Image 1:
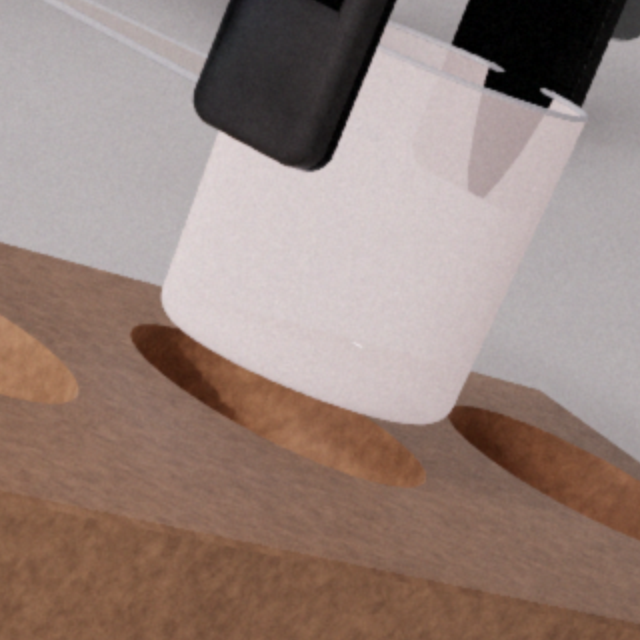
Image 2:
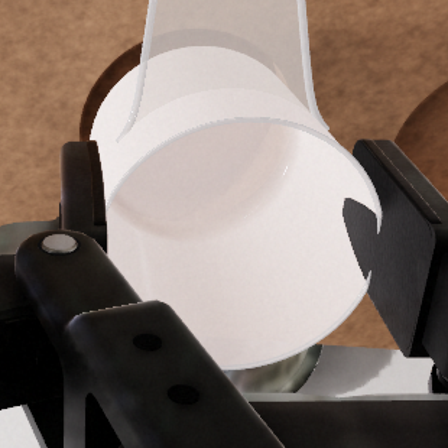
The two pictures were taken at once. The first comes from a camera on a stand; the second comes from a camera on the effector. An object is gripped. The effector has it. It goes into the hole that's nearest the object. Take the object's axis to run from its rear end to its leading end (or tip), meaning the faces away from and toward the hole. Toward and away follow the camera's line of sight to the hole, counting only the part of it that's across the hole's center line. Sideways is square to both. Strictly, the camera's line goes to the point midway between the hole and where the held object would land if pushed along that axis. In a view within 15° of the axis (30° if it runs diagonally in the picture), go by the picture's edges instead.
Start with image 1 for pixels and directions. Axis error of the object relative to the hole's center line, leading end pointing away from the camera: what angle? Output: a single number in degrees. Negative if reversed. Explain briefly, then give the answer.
Leading end at (299, 367)
30 mm back along its center line: (380, 170)
If it were straight, that would be at (396, 179)
The difference has a component of 1.0 px away from the camera
At about 1.06 px/mm, that's 1.0 / 1.06 = 0.9 mm
Its rear end leans asin(0.9 / 30) = 2° that way, so its leading end points towards the camera
So: -2

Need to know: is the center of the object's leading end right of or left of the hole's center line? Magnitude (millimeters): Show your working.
Leading end at (299, 367), hole at (279, 404)
Gap along the axis ≈ 6.1 mm
Pushed straight in, it lands at (280, 404)
Its miss has a component of 1.3 px right
Scale that way ≈ 7.1 px/mm
Offset = 1.3 / 7.1 = 0.2 mm
So: right, 0.2 mm
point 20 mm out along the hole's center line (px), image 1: (342, 280)
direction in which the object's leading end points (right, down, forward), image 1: [-0.38, 0.91, 0.17]
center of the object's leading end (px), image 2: (192, 143)
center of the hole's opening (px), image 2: (185, 130)
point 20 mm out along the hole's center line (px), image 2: (202, 175)
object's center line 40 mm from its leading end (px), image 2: (227, 230)
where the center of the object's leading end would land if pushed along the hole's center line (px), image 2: (187, 130)
